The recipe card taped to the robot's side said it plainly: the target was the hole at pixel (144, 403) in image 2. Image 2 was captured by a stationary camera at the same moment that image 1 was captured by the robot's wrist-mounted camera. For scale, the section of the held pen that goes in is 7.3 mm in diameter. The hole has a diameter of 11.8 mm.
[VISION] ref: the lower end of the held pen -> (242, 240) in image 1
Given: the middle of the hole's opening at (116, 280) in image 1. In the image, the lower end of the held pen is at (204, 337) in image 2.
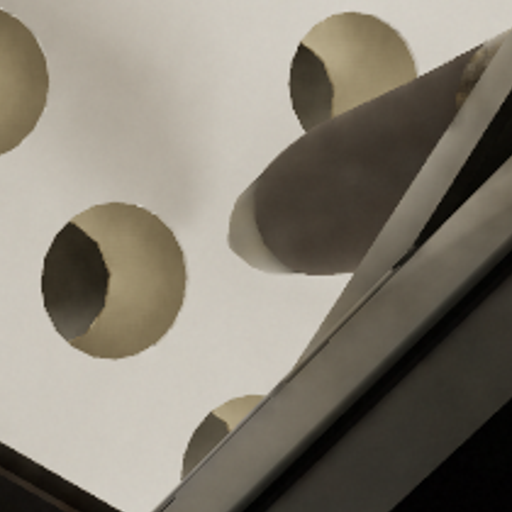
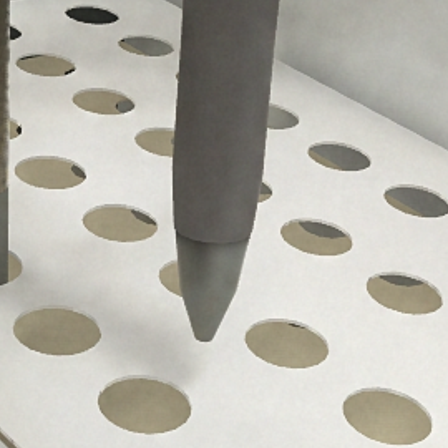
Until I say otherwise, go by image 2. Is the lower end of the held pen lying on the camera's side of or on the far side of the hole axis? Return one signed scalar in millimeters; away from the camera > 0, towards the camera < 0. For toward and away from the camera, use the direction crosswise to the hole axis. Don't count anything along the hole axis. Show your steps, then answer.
Image 2: leading end at (204, 337), hole at (144, 403)
Image 1: leading end at (242, 240), hole at (116, 280)
Let g be the gap along the axis, d the offset away from image 2's camera, and s the offset to the right in image 2
s ≈ 6.1 mm
In image 2 it looks 9.1 mm out along the axis: 0.79 g + 0.61 d - 0.02 s = 9.1
In image 1 it looks -2.6 mm across the axis (down is positive): -0.99 d + 0.16 s = -2.6
Solving: g = 8.9 mm, d = 3.6 mm
Answer: 3.6
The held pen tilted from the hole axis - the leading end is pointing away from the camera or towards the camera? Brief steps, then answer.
Leading end at (204, 337)
30 mm back along its center line: (222, 106)
If it were straight, that would be at (239, 119)
The difference has a component of 12.0 px away from the camera
At about 3.59 px/mm, that's 12.0 / 3.59 = 3.3 mm
Its tail end leans asin(3.3 / 30) = 6° that way, so its leading end points towards the camera
Answer: towards
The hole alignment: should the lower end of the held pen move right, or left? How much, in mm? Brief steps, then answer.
Leading end at (204, 337), hole at (144, 403)
Gap along the axis ≈ 8.8 mm
Pushed straight in, it lands at (194, 393)
Its miss has a component of 47.9 px right
Scale that way ≈ 7.86 px/mm
Offset = 47.9 / 7.86 = 6.1 mm
Answer: left, 6.1 mm
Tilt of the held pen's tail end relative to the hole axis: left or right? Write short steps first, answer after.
Leading end at (204, 337)
30 mm back along its center line: (222, 106)
If it were straight, that would be at (239, 119)
The difference has a component of 18.3 px left
At about 8.81 px/mm, that's 18.3 / 8.81 = 2.1 mm
Its tail end leans asin(2.1 / 30) = 4° that way, so its leading end points right
Answer: left
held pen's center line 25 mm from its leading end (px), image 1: (373, 185)
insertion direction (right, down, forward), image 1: [-0.54, 0.16, 0.82]
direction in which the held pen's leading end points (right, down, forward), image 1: [-0.49, 0.28, 0.83]
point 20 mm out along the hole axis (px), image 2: (163, 269)
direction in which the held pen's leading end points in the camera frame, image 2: [-0.08, 0.91, 0.41]
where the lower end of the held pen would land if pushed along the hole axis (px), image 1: (196, 243)
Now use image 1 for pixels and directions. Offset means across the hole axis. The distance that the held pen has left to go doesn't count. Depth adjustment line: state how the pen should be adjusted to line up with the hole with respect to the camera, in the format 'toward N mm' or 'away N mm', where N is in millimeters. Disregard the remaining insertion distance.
toward 6.6 mm
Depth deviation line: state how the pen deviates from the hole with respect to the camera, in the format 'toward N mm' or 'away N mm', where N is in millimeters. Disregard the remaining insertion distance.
away 6.6 mm
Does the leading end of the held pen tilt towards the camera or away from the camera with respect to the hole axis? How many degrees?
away, 3°
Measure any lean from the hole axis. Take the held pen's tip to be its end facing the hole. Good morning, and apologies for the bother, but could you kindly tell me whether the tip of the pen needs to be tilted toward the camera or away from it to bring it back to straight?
Toward
